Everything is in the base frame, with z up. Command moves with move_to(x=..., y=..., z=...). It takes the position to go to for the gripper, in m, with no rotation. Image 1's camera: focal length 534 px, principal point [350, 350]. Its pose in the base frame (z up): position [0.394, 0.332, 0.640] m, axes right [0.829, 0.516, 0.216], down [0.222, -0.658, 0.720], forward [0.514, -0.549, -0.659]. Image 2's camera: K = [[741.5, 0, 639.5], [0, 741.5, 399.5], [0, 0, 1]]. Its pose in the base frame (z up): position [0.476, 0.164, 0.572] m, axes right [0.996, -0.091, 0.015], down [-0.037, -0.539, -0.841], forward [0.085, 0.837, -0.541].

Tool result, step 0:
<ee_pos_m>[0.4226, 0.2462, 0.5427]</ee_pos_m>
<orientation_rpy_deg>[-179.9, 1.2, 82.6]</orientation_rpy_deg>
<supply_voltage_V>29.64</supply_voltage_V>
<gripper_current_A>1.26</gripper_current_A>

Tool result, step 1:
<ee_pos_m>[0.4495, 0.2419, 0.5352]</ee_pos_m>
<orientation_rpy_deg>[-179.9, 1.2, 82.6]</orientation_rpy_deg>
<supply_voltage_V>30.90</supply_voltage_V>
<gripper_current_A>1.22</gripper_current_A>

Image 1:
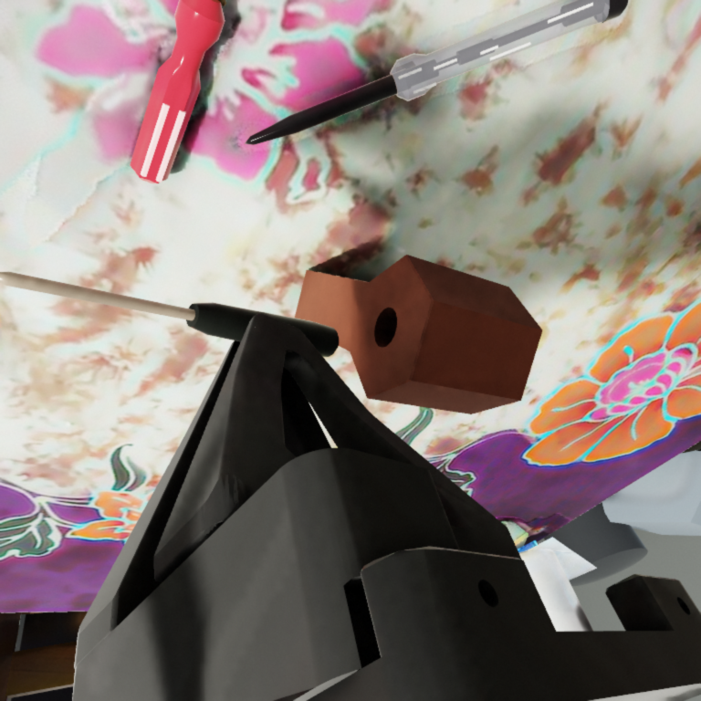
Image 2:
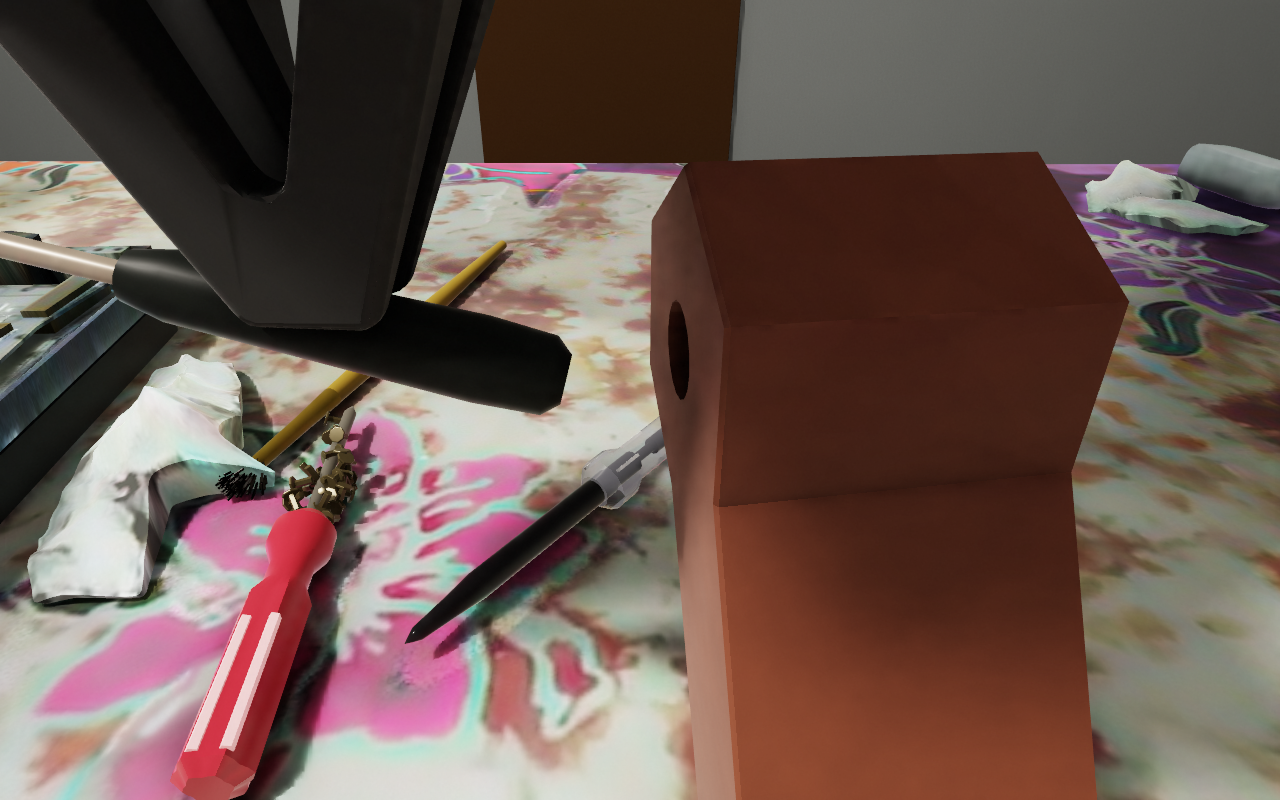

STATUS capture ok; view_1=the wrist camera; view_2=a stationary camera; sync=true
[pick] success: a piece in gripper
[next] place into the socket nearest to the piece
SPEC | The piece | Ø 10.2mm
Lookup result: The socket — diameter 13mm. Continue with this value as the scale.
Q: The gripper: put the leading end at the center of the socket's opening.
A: move_to(x=0.4641, y=0.2520, z=0.5330)

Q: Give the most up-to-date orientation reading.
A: [-179.9, 1.2, 82.6]
